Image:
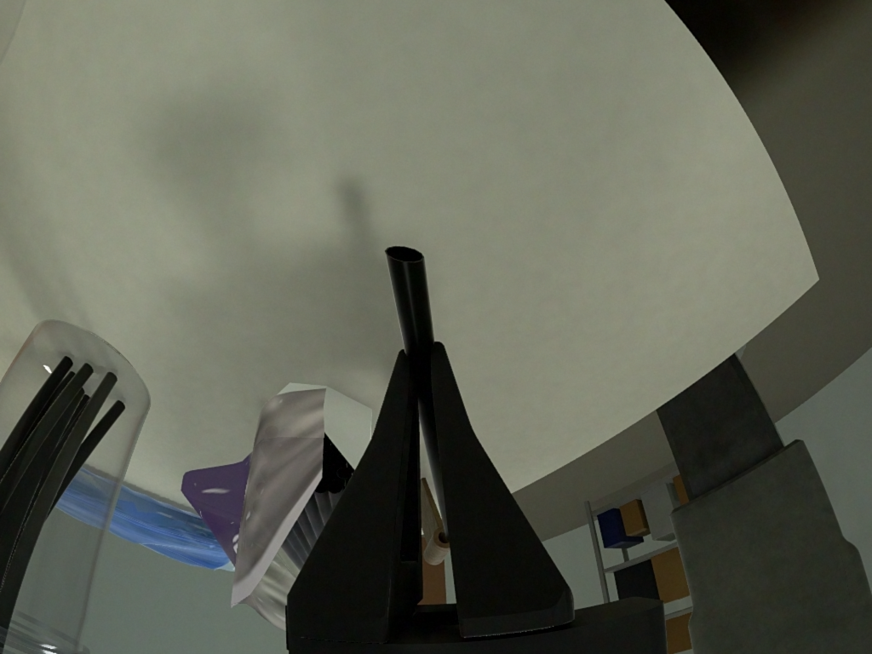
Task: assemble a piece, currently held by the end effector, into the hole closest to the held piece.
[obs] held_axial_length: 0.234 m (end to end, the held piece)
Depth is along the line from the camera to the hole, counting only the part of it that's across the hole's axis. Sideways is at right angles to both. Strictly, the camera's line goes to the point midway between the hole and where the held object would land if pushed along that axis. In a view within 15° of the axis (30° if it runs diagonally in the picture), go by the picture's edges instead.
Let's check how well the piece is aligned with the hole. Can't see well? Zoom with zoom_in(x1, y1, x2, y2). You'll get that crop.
zoom_in(390, 490, 490, 590)
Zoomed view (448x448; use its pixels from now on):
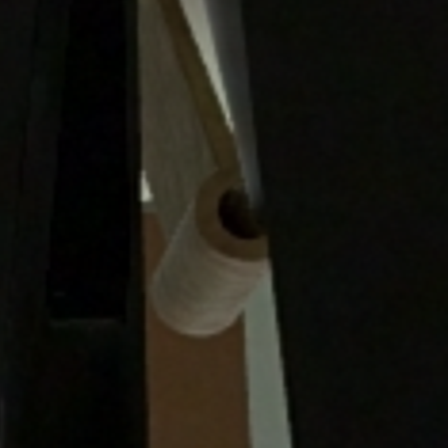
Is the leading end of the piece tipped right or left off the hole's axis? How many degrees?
Hard to tell from this view: probably between 32° left and 23° right. A closer look or another angle would help.
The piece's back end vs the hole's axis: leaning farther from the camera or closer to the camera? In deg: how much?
Hard to tell from this view: probably between 14° closer and 41° farther. A closer look or another angle would help.
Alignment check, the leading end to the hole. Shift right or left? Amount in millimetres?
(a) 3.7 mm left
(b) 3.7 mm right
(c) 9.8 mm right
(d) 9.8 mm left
a
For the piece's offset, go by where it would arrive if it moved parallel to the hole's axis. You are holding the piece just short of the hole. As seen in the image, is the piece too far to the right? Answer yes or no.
Yes
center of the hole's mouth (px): (248, 211)
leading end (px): (279, 205)
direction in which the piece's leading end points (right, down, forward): [0.08, 0.70, 0.71]
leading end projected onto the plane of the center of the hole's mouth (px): (270, 219)
